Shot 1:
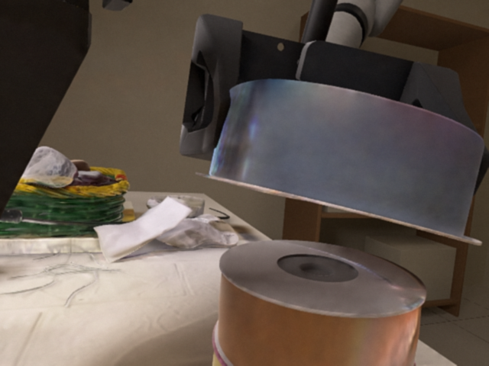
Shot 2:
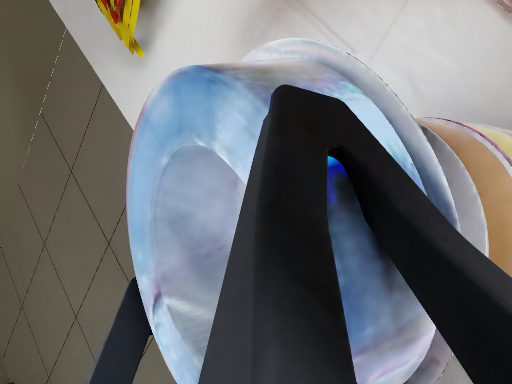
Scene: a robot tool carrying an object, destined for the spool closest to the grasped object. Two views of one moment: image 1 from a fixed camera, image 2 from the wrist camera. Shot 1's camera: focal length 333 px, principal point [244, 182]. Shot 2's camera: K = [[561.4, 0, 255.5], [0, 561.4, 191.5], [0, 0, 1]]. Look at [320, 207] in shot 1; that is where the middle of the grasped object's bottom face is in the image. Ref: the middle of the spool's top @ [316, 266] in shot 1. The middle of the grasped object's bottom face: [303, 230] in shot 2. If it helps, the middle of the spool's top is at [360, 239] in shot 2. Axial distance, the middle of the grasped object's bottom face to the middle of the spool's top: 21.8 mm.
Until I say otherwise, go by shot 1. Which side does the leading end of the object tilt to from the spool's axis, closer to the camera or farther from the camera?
Closer
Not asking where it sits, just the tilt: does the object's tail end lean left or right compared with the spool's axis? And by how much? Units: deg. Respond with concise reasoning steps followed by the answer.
Leading end at [320, 207]
20 mm back along its center line: [334, 149]
If it were straight, that would be at [326, 147]
The difference has a component of 7.7 px right
At about 3.08 px/mm, that's 7.7 / 3.08 = 2.5 mm
Its tail end leans asin(2.5 / 20) = 7° that way, so its leading end points left
So: 7° right
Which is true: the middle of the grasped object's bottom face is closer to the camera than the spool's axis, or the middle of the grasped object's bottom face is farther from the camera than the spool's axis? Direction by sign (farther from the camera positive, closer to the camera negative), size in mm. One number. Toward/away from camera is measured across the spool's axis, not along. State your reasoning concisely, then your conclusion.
Shot 1: leading end at [320, 207], spool at [316, 266]
Shot 2: leading end at [303, 230], spool at [360, 239]
Let g be the gap along the axis, d the offset away from shot 1's camera, and s the offset to the right in shot 1
s ≈ -0.5 mm
In shot 1 it looks 19.5 mm out along the axis: 0.95 g + 0.31 d = 19.5
In shot 2 it looks -3.8 mm across the axis (down is positive): 0.99 d + 0.11 s = -3.8
Solving: g = 21.8 mm, d = -3.8 mm
So: -3.8
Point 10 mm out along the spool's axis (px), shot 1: [319, 238]
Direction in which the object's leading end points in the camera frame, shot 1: [-0.22, 0.97, 0.00]
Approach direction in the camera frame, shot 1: [-0.07, 0.99, 0.09]
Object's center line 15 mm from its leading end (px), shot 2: [255, 245]
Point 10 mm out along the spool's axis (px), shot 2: [336, 242]
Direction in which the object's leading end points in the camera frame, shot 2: [0.78, -0.17, 0.60]
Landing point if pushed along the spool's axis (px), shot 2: [358, 225]
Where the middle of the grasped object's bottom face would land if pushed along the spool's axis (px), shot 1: [314, 269]
